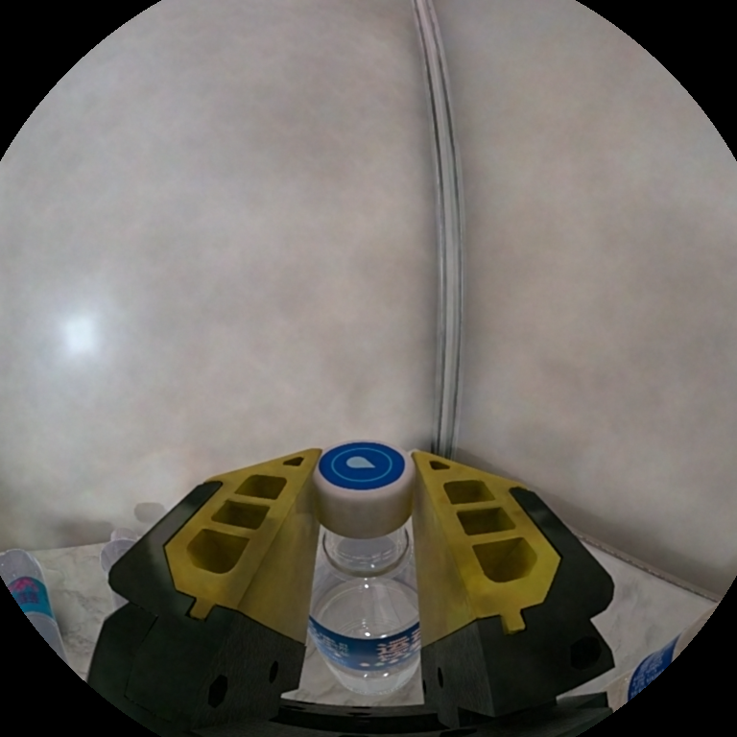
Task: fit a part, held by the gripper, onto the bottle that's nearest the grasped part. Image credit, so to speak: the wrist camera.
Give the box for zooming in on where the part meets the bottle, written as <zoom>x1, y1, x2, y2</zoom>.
<zoom>270, 440, 410, 580</zoom>
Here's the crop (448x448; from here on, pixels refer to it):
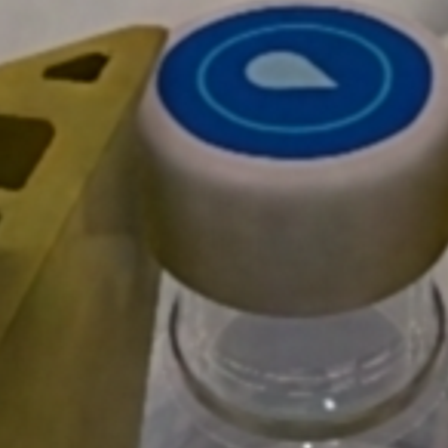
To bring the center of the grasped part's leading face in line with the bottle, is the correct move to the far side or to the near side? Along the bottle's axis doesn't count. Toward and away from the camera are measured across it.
Far side
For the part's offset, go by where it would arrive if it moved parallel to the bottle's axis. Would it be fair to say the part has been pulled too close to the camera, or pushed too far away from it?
pulled
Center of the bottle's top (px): (301, 230)
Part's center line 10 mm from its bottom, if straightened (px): (294, 121)
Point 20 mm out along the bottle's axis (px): (293, 73)
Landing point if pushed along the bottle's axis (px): (301, 243)
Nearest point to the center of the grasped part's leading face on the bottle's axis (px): (299, 189)
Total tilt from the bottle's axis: 1°
